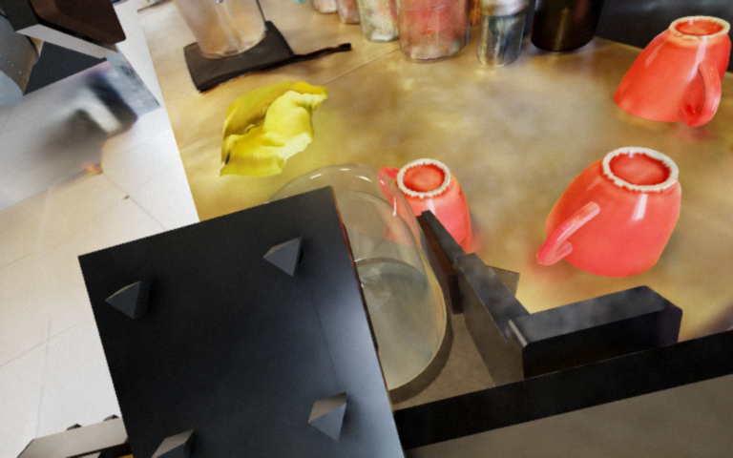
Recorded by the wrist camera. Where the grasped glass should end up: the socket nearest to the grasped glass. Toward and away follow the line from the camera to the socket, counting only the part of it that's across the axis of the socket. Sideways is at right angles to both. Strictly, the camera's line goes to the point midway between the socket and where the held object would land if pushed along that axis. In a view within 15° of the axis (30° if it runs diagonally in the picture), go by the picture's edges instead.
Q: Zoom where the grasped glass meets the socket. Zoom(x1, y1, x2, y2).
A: zoom(240, 138, 560, 458)
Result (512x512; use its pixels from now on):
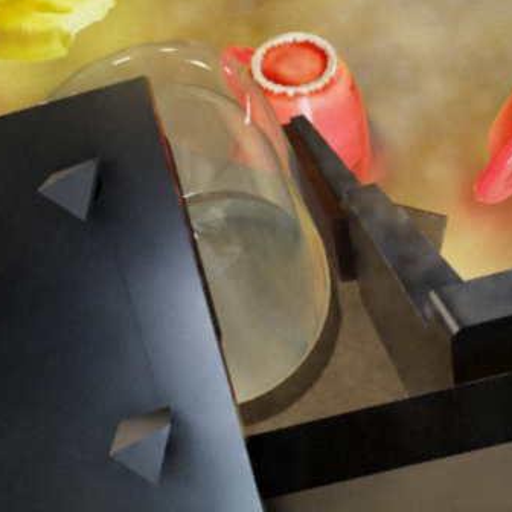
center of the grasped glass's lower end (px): (212, 283)
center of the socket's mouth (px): (221, 298)
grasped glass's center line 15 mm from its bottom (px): (202, 262)
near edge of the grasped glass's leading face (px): (261, 395)
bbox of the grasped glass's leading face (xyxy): [104, 187, 329, 408]
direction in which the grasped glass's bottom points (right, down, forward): [0.21, 0.61, 0.76]
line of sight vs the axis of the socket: 24°
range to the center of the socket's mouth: 17.6 cm
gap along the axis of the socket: 3 mm
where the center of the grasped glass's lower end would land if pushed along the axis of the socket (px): (214, 286)

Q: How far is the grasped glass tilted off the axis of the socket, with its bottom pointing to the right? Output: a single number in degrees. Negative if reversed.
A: 1

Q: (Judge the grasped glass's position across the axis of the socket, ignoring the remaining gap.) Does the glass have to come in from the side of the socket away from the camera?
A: Yes
